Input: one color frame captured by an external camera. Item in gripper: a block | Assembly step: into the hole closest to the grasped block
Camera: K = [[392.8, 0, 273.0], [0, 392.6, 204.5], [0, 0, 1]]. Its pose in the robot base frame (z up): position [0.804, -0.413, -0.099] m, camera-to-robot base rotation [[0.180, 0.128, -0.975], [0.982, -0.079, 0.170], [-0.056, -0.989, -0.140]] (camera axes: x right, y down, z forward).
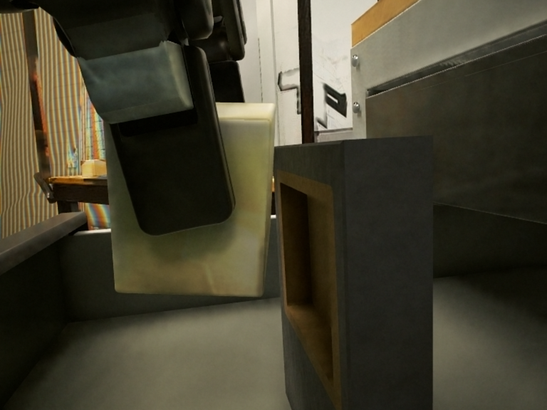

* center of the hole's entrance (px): [301, 265]
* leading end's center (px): [270, 185]
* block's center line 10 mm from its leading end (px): [237, 183]
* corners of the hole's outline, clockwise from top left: [279, 182], [326, 199], [333, 389], [286, 305]
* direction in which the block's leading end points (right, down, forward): [1.00, 0.05, -0.01]
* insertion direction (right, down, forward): [0.98, -0.08, 0.17]
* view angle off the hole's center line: 77°
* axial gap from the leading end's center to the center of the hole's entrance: 8.6 mm
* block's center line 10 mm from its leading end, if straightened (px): [237, 187]
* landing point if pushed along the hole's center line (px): [298, 183]

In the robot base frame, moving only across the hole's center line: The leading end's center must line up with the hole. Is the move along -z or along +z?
-z

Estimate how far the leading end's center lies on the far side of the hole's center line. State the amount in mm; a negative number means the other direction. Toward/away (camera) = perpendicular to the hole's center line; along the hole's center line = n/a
-6.0

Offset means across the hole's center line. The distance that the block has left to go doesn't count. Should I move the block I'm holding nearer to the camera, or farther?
I should move it farther.

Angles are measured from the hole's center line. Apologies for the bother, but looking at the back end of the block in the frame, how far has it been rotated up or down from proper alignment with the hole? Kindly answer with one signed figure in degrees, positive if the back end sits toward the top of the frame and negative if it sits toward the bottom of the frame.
+8°

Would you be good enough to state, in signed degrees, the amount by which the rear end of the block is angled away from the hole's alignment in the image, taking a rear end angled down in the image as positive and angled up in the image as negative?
-8°

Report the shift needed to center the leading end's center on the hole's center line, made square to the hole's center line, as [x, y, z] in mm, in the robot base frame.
[-0.7, 0.0, -26.2]

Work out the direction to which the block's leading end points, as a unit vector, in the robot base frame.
[0.20, 0.97, -0.11]

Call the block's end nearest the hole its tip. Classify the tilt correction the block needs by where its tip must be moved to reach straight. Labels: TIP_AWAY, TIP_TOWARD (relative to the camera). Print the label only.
TIP_AWAY

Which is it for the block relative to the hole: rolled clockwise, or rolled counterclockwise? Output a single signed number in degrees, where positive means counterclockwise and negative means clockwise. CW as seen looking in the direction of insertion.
-10

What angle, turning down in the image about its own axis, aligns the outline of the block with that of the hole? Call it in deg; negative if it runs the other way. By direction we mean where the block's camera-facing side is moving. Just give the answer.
-10

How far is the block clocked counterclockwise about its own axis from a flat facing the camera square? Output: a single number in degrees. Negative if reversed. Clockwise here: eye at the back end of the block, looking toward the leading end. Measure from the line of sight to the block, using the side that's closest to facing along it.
-14
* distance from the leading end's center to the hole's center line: 26.3 mm
